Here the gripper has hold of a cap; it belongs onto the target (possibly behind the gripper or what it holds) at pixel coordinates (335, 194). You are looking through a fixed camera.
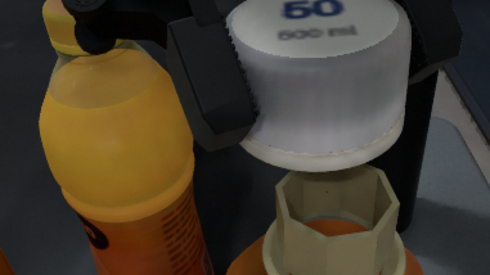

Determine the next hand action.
Move the cap 5 mm right. Then slide it straight on.
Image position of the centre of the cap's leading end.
(315, 115)
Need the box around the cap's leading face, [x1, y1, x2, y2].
[231, 71, 403, 172]
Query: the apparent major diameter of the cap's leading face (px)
173
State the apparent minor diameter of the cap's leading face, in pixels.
102
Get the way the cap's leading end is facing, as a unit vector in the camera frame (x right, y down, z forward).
[0.10, 0.81, 0.58]
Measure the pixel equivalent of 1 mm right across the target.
4.7
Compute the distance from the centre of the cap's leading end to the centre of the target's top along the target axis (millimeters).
22
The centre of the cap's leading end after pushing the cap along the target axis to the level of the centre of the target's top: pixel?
(313, 197)
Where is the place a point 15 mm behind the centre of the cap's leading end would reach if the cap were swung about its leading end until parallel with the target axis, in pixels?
(316, 47)
